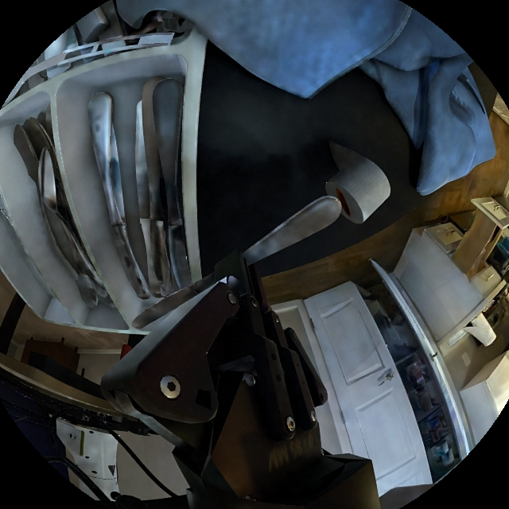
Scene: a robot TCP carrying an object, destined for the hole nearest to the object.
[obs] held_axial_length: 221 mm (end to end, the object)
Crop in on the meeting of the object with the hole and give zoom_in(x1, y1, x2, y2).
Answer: zoom_in(250, 130, 410, 290)
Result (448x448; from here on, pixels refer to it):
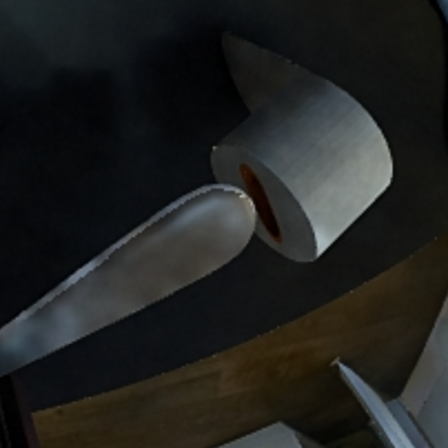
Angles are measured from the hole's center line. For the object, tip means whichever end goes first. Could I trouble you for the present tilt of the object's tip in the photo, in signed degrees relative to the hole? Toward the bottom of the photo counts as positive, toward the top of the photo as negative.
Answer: +11°
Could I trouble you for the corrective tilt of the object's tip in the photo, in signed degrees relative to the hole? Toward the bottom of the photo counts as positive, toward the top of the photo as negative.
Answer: -11°
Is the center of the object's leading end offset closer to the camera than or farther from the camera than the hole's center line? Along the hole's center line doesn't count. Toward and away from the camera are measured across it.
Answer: Closer
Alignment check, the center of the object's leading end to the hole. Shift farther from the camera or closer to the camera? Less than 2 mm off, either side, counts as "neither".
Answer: Farther
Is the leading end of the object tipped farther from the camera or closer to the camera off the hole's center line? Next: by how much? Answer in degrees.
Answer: 12 degrees closer
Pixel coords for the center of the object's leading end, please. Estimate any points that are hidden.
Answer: (252, 203)
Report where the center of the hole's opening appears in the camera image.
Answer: (262, 205)
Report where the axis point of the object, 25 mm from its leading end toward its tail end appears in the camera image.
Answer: (154, 262)
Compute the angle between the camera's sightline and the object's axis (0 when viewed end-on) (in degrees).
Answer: 80
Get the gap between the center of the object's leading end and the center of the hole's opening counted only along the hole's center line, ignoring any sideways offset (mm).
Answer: 9
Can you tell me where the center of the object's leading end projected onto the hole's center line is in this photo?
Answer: (238, 227)
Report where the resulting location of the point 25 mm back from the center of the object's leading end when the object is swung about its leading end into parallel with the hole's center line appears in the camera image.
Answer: (168, 278)
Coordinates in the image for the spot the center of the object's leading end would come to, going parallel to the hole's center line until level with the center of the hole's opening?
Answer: (279, 179)
